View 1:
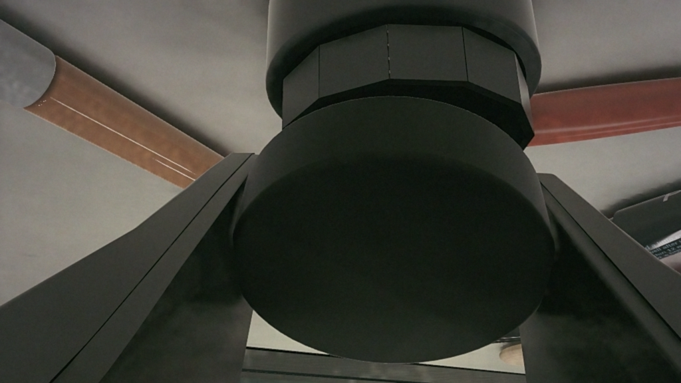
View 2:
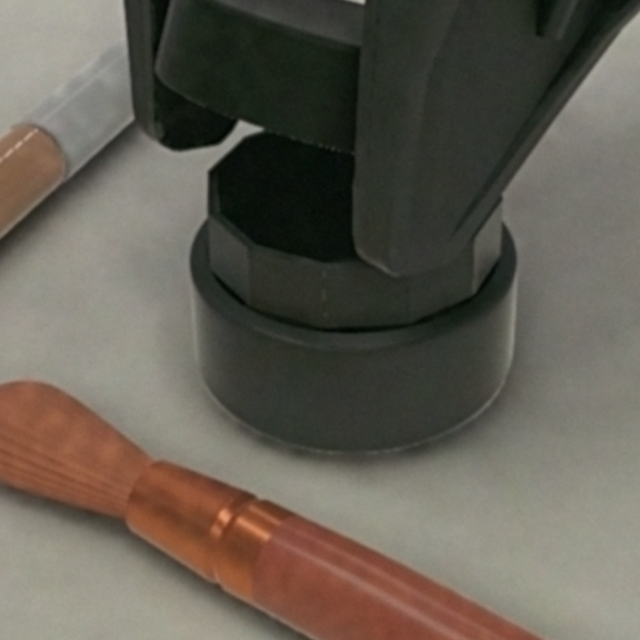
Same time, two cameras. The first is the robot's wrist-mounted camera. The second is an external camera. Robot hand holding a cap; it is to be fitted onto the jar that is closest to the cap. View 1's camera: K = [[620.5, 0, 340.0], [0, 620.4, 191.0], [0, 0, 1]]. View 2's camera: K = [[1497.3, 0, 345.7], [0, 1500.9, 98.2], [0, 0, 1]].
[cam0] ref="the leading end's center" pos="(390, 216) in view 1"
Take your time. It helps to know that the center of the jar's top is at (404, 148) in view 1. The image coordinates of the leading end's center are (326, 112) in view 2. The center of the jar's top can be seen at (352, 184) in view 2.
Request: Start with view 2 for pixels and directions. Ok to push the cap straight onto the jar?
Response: No. Tilt the cap's rear end 15° to the left and 18° toward the viewer, pivoting on its leading end. Move the cap 3.5 mm to the right and 0.7 mm toward the viewer. Then push it straight on.
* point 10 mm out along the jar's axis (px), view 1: (407, 204)
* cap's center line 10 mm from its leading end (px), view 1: (389, 263)
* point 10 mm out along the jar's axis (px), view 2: (352, 121)
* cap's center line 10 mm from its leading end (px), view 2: (344, 41)
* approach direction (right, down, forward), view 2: [0.01, 0.88, 0.48]
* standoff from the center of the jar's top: 11.1 mm
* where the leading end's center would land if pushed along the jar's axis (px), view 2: (327, 182)
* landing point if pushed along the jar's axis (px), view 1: (387, 154)
